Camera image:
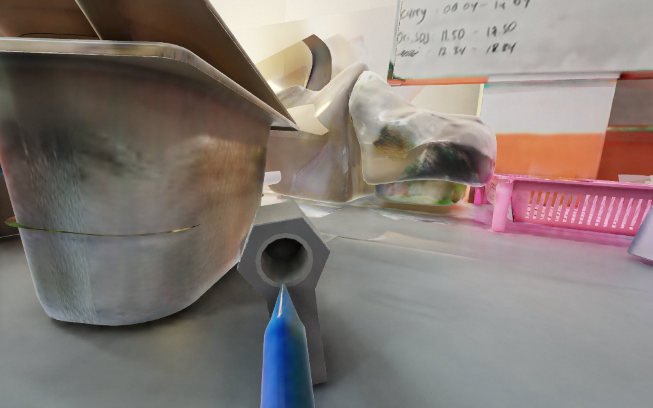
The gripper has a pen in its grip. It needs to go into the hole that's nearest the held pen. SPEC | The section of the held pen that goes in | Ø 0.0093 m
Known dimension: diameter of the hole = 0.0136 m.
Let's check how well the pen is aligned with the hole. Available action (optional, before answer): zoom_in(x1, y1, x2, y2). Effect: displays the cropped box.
zoom_in(200, 220, 380, 400)
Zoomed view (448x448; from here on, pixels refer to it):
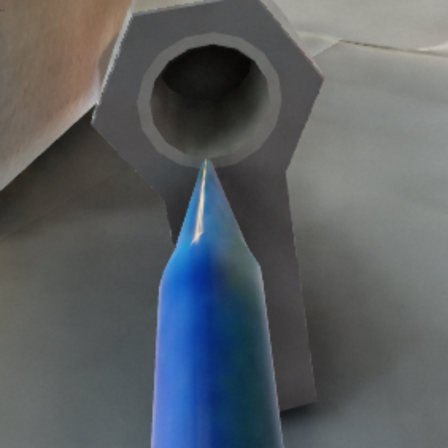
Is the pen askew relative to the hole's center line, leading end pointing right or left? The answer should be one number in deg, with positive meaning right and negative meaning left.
2
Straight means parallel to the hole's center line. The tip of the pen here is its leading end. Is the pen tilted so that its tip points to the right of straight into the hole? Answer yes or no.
yes
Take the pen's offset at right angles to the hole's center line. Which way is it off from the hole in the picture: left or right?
Left
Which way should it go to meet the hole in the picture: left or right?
Right
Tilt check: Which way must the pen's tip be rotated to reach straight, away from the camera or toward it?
The tip must be rotated 11° away from the camera.
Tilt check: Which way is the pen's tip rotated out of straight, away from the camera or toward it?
The tip is rotated 11° toward the camera.
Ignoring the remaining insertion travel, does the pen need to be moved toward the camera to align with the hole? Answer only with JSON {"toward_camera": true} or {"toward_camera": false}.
{"toward_camera": true}
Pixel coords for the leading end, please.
(206, 164)
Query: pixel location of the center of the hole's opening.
(210, 102)
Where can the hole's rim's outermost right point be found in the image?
(270, 93)
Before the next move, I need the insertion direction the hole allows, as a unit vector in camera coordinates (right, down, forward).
[-0.19, -0.16, 0.97]
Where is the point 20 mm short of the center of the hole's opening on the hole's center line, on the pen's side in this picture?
(221, 182)
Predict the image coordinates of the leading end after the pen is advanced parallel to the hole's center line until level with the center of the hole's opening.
(206, 159)
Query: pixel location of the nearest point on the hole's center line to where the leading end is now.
(211, 105)
